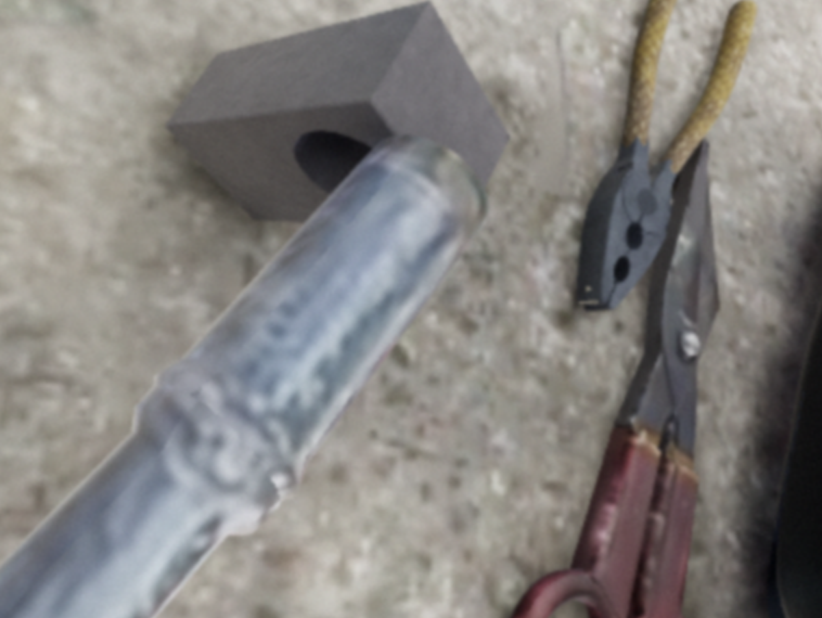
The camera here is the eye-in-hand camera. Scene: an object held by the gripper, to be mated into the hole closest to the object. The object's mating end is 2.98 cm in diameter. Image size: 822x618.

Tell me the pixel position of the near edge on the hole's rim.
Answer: [361, 141]
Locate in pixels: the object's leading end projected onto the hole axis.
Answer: [341, 183]
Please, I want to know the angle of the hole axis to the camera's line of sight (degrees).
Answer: 61
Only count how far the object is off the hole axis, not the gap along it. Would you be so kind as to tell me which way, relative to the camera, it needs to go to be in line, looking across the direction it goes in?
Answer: Away from the camera
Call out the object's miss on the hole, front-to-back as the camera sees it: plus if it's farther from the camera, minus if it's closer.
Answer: -16.2 mm
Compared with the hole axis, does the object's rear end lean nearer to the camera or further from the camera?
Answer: nearer
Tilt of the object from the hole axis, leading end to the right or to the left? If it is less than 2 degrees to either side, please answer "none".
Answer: right
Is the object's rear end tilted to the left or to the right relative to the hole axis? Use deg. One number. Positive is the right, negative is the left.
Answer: -9
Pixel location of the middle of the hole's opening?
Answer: [347, 172]
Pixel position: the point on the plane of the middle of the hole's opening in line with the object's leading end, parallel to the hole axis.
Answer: [432, 176]
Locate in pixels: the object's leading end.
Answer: [425, 188]
